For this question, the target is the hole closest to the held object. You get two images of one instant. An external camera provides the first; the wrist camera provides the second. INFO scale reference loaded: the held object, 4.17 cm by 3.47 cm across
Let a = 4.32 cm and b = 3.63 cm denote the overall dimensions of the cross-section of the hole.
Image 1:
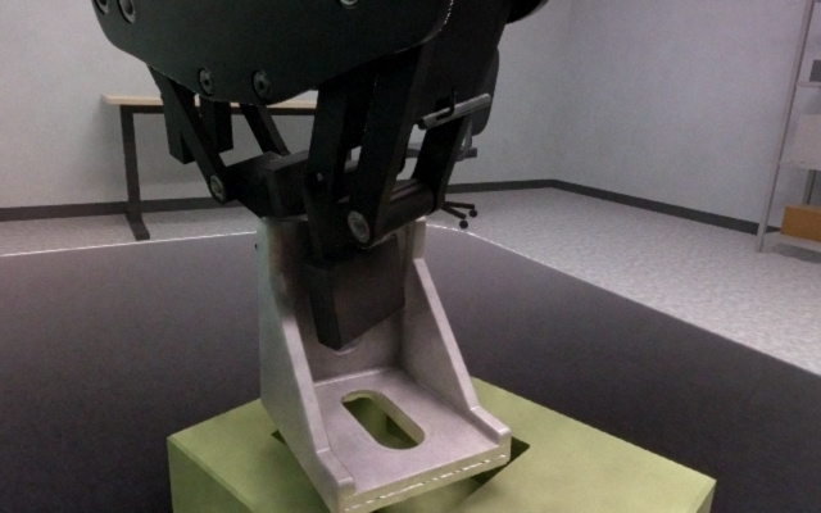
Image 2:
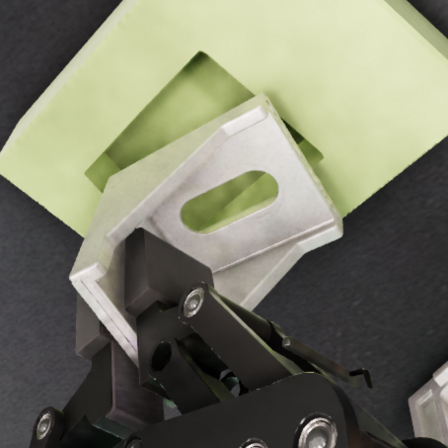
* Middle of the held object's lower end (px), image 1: [374, 439]
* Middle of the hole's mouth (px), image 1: [396, 438]
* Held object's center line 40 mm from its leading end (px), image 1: [384, 242]
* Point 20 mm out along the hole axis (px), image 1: [399, 350]
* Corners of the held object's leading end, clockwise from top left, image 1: [318, 402], [351, 394], [442, 486], [404, 500]
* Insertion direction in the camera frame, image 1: [-0.04, 0.96, 0.28]
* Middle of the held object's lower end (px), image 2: [221, 193]
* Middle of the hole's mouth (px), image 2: [196, 167]
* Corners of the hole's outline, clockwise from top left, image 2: [200, 48], [326, 156], [192, 269], [75, 178]
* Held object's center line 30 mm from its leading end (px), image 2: [213, 271]
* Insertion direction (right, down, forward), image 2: [0.16, -0.49, 0.86]
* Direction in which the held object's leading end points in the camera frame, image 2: [0.17, -0.47, 0.87]
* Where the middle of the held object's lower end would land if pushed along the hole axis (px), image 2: [222, 185]
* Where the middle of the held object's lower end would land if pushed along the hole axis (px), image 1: [373, 454]
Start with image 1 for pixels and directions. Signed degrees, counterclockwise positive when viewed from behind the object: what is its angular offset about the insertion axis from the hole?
-16
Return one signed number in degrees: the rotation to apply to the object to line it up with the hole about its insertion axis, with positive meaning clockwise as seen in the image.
-16
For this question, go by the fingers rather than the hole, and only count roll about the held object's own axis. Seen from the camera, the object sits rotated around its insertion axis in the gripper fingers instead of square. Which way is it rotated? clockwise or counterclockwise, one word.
clockwise
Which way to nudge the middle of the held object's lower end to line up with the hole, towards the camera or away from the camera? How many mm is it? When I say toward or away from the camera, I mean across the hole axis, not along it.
Away, 6 mm
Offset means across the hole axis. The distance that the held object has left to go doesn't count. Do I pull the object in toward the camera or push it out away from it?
Push it out away from the camera, 6 mm.
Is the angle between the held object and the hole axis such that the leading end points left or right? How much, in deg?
Left, 1°
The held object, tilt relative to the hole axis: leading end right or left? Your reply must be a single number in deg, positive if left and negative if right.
1
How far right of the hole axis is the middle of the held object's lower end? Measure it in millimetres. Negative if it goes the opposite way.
-4
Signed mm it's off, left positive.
4 mm
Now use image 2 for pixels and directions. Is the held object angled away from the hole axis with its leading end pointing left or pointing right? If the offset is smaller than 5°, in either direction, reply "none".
none
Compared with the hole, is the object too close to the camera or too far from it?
Too far
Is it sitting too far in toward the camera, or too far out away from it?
Too far out away from it
